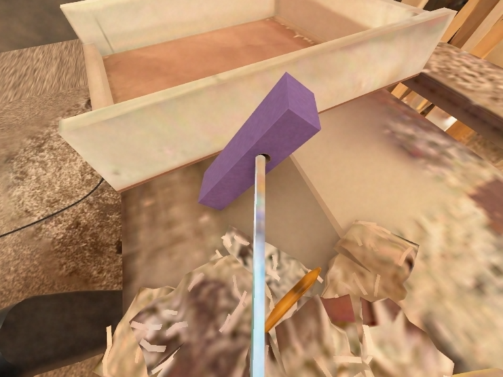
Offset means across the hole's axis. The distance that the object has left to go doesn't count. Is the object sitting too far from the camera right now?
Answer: No
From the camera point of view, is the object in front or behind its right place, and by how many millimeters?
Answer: In front, 2.8 mm
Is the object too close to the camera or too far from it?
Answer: Too close
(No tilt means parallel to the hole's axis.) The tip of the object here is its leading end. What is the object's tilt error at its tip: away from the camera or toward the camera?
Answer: The tip is off by 7° toward the camera.
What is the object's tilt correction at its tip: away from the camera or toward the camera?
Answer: The tip needs 7° away from the camera.
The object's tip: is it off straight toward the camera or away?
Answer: Toward, by 7°.
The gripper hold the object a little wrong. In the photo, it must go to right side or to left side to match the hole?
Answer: Right side
